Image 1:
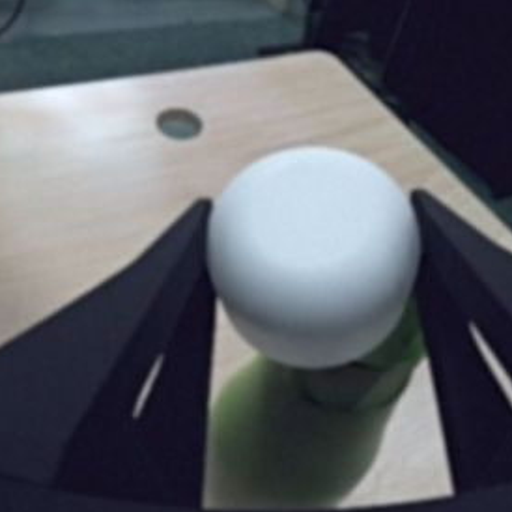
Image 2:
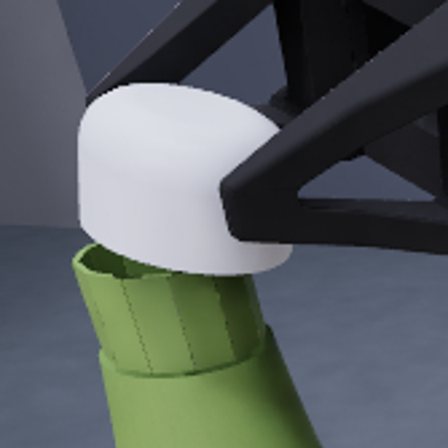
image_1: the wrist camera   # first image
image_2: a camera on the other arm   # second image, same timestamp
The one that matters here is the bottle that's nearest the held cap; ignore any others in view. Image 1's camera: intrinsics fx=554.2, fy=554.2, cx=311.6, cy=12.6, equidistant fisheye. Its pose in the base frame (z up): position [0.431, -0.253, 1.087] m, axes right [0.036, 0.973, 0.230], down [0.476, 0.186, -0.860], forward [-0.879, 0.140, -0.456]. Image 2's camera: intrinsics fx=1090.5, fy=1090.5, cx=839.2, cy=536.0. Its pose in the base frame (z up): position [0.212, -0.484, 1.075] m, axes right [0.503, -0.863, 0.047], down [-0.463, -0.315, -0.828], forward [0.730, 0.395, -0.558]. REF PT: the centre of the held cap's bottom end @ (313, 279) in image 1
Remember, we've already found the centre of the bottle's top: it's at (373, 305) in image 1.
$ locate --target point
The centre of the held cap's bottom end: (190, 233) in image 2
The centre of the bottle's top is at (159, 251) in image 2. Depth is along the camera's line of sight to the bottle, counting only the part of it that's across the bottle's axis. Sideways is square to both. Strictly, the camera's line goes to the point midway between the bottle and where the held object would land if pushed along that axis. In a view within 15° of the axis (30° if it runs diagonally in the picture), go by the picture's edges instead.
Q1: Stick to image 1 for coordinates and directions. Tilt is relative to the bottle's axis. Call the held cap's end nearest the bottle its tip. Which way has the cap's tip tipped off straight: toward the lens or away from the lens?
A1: Away from the lens, by 15°.

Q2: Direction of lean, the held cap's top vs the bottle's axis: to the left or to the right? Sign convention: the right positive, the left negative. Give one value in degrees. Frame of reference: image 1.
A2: -8

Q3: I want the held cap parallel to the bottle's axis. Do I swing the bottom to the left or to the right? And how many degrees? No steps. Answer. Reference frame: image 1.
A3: Left, 8°
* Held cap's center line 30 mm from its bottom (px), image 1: (313, 214)
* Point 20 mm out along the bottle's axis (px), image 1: (400, 259)
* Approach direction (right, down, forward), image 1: [-0.23, 0.86, 0.46]
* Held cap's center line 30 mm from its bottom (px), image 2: (194, 107)
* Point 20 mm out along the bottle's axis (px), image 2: (134, 169)
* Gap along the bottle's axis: 8.4 mm
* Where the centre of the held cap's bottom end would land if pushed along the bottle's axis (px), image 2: (200, 266)
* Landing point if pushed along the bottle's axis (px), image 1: (305, 298)

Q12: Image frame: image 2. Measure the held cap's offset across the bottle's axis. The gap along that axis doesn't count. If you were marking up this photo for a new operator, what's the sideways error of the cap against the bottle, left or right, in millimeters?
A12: Right, 7.5 mm

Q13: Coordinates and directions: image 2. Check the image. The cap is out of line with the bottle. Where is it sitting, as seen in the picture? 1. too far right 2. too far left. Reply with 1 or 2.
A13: 1
